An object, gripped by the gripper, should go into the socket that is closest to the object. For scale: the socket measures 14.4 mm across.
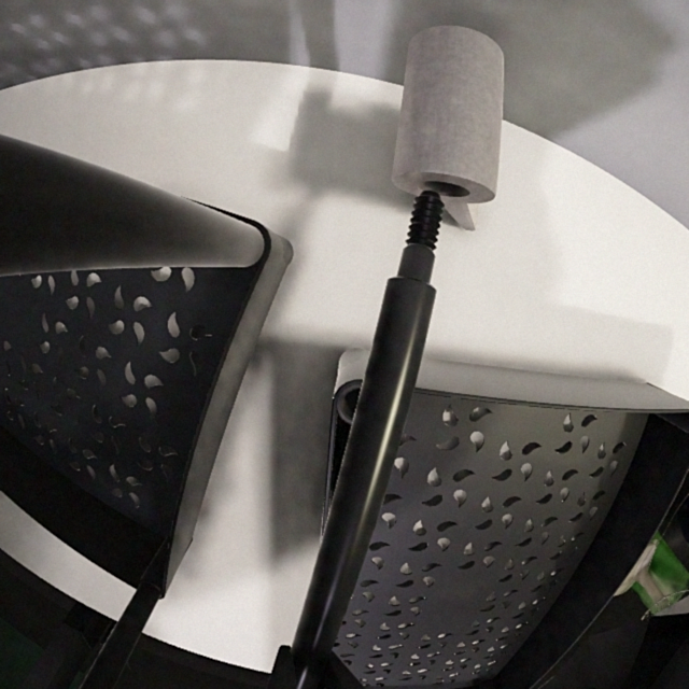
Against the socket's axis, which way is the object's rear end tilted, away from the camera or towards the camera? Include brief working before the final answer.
If it were straight, the object would be seen about 76° from end-on
It's seen about 62° from end-on
Its rear end leans 76 - 62 = 14° towards the camera, so its leading end points away from the camera
Answer: Towards
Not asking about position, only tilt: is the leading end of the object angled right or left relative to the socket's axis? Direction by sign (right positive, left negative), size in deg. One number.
3
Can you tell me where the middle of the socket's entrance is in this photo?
[443, 189]
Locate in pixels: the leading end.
[430, 195]
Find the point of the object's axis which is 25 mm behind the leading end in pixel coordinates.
[412, 283]
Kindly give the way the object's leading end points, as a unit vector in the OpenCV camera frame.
[0.24, -0.97, 0.02]
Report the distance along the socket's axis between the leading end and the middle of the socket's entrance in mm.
2.7 mm
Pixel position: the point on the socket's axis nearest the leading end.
[442, 198]
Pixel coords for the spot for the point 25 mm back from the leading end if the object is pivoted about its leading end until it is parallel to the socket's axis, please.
[417, 287]
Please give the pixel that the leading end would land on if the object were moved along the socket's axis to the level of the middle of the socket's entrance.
[431, 185]
